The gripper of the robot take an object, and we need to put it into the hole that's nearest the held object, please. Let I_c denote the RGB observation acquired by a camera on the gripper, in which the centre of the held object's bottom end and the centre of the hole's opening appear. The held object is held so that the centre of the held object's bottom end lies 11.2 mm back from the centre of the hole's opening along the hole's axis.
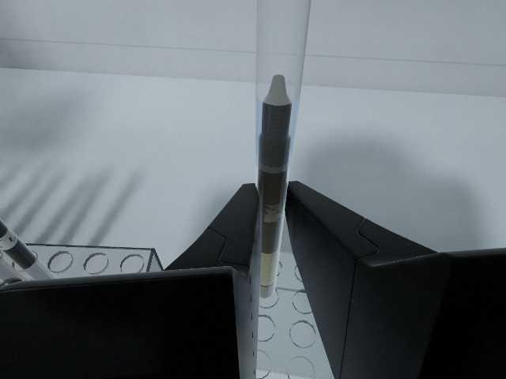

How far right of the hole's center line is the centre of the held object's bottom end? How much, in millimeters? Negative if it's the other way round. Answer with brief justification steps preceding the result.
Lower end at (264, 289), hole at (266, 295)
Gap along the axis ≈ 11.2 mm
Pushed straight in, it lands at (264, 298)
Its miss has a component of 1.6 px left
Scale that way ≈ 2.06 px/mm
Offset = 1.6 / 2.06 = 0.8 mm
=> -0.8

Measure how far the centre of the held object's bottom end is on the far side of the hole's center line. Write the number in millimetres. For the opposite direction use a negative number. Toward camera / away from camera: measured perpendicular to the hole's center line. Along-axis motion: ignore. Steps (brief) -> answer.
Lower end at (264, 289), hole at (266, 295)
Gap along the axis ≈ 11.2 mm
Pushed straight in, it lands at (264, 298)
Its miss has a component of 3.3 px toward the camera
Scale that way ≈ 1.99 px/mm
Offset = 3.3 / 1.99 = 1.7 mm
=> -1.7

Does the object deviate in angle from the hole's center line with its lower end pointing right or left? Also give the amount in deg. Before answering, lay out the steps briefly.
Lower end at (264, 289)
50 mm back along its center line: (268, 230)
If it were straight, that would be at (266, 231)
The difference has a component of 2.1 px right
At about 2.85 px/mm, that's 2.1 / 2.85 = 0.7 mm
Its back end leans asin(0.7 / 50) = 1° that way, so its lower end points left
=> 1 degree left
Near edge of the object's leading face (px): (264, 299)
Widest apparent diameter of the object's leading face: 21 px
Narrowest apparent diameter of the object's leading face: 19 px
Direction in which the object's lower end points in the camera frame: [0.00, 0.63, 0.78]
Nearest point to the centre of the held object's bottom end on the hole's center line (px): (266, 286)
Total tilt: 1 degree
